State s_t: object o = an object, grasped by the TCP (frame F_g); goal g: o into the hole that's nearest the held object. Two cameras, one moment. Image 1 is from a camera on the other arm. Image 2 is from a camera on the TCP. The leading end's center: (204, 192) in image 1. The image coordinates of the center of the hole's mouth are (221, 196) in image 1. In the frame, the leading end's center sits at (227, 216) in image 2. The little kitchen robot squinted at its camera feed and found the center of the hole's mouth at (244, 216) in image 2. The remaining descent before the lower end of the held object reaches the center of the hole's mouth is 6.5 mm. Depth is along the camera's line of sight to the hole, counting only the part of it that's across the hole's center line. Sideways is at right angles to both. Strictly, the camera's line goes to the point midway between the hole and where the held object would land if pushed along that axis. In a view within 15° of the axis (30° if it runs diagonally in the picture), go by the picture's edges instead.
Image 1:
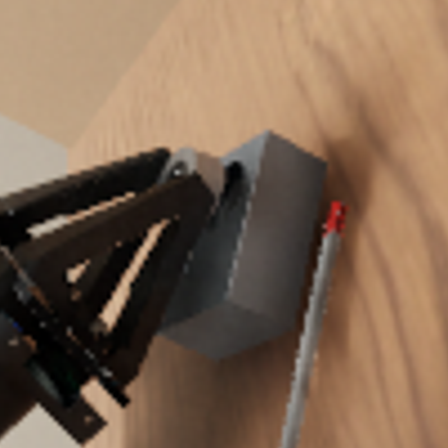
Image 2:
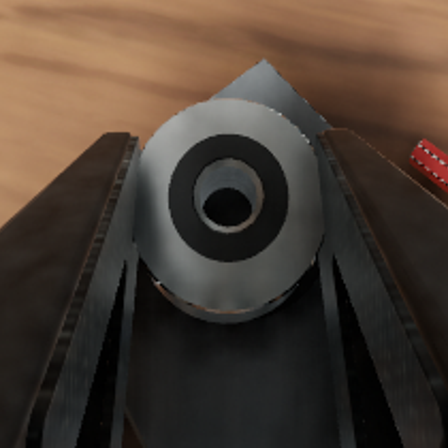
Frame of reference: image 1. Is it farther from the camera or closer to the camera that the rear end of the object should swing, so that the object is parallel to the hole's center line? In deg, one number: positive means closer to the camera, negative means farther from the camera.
-5
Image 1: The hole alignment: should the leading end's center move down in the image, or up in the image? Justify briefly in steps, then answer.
Leading end at (204, 192), hole at (221, 196)
Gap along the axis ≈ 6.5 mm
Pushed straight in, it lands at (217, 199)
Its miss has a component of 4.2 px down in the image
Scale that way ≈ 2.53 px/mm
Offset = 4.2 / 2.53 = 1.7 mm
Answer: up
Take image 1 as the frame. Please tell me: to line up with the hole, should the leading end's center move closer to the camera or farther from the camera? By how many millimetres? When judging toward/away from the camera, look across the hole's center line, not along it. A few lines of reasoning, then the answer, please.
Image 1: leading end at (204, 192), hole at (221, 196)
Image 2: leading end at (227, 216), hole at (244, 216)
Let g be the gap along the axis, d the offset away from image 1's camera, and s the offset downward in image 1
s ≈ 1.7 mm
In image 1 it looks 7.0 mm out along the axis: 0.92 g + 0.4 d = 7.0
In image 2 it looks -2.9 mm across the axis (right is positive): -1.0 d - 0.04 s = -2.9
Solving: g = 6.4 mm, d = 2.8 mm
Answer: closer, 2.8 mm
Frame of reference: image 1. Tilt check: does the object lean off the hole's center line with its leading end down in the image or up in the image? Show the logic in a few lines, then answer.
Leading end at (204, 192)
10 mm back along its center line: (183, 185)
If it were straight, that would be at (183, 182)
The difference has a component of 2.7 px down in the image
At about 2.56 px/mm, that's 2.7 / 2.56 = 1.1 mm
Its rear end leans asin(1.1 / 10) = 6° that way, so its leading end points up in the image
Answer: up
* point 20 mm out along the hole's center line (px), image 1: (180, 175)
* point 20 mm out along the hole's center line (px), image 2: (236, 172)
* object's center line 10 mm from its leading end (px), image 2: (228, 200)
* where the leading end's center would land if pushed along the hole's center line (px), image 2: (230, 228)
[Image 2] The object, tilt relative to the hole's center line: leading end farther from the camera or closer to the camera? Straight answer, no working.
farther
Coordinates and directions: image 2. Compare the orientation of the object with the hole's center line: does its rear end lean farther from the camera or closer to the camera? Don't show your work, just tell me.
closer
